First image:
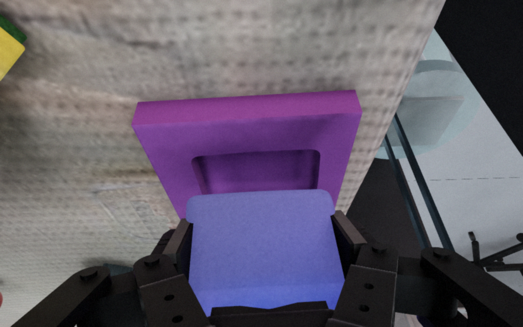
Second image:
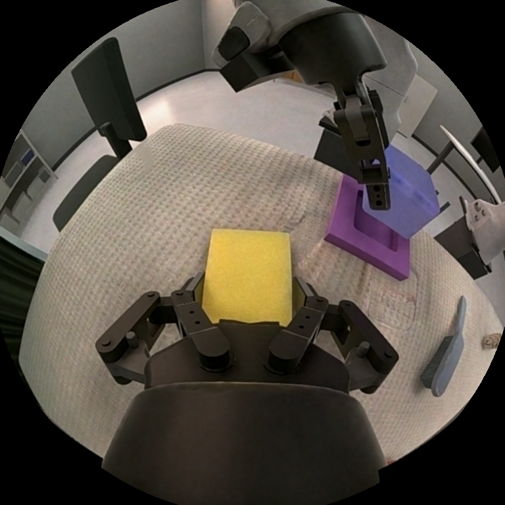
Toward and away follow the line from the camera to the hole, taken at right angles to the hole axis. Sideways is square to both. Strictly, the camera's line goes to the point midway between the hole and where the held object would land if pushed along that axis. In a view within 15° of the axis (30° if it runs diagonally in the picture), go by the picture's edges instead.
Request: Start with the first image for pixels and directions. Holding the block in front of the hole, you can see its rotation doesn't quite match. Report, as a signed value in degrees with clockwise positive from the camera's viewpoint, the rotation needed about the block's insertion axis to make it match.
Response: -2 degrees

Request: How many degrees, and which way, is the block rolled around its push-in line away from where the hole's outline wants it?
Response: 2° clockwise.

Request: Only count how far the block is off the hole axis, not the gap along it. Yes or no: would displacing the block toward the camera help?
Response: No

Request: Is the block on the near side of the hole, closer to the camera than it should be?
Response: Yes
